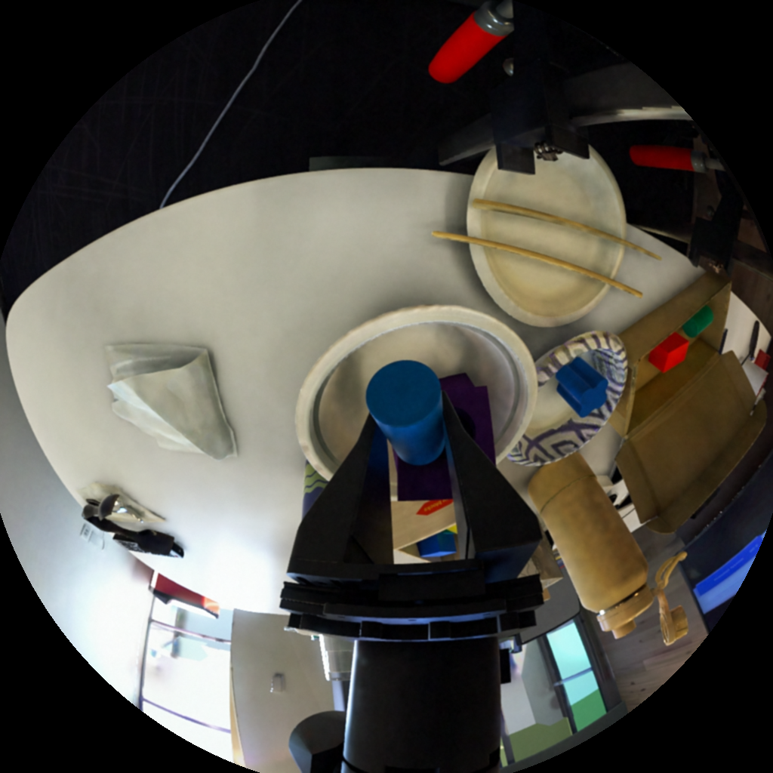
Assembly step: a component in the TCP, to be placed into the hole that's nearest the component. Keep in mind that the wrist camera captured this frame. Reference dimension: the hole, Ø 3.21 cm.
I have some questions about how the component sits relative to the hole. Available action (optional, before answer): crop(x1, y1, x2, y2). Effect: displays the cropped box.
crop(310, 310, 530, 530)
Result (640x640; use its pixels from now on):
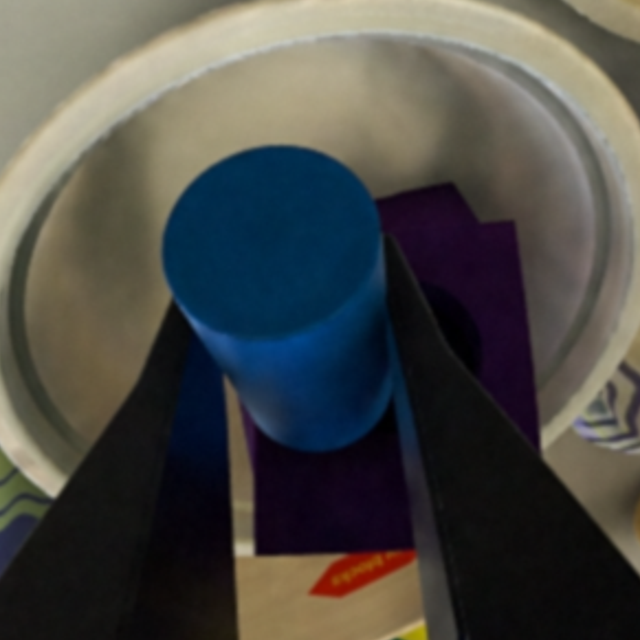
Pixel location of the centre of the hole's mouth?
(403, 354)
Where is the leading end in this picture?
(318, 379)
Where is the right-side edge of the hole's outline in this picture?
(482, 349)
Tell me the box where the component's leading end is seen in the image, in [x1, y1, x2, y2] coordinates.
[244, 310, 393, 452]
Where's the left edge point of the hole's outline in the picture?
(323, 360)
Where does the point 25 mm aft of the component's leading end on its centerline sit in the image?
(301, 332)
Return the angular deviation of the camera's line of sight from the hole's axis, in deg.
14
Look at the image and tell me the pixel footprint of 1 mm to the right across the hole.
5.0
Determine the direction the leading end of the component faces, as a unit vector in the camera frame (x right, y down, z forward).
[0.21, 0.49, 0.84]
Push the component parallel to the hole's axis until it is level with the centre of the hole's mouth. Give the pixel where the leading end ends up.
(319, 382)
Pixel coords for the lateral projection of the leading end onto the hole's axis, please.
(404, 350)
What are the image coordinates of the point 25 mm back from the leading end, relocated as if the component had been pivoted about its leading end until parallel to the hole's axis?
(306, 348)
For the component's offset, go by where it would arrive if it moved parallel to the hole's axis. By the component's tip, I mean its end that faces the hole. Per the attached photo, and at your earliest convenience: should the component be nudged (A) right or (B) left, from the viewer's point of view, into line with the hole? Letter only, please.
A
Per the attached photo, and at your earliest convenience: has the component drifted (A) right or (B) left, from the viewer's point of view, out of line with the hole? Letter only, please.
B
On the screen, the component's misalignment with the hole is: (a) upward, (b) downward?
(b) downward
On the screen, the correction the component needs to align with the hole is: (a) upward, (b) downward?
(a) upward
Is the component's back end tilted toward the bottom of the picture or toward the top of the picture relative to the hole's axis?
up
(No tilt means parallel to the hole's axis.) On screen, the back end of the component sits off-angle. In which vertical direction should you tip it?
Down
